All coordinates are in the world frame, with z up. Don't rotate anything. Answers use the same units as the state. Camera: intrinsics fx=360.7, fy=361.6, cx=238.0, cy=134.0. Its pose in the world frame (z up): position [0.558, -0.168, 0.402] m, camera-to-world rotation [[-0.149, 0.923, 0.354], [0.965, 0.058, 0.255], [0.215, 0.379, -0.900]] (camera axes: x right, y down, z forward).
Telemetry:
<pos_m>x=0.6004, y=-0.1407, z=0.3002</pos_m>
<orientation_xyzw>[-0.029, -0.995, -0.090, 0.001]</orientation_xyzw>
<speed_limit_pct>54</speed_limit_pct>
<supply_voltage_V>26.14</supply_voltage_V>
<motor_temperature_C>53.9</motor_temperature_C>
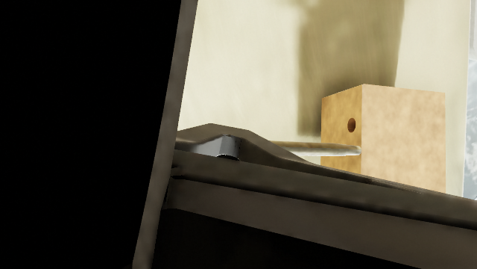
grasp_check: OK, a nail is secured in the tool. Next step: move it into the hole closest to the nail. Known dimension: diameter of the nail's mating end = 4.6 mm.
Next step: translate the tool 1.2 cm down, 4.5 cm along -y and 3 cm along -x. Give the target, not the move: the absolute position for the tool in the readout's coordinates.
x=0.5704, y=-0.1857, z=0.2882
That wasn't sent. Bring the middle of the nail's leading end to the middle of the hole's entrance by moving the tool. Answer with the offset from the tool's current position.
x=-0.0063, y=0.0007, z=-0.0096
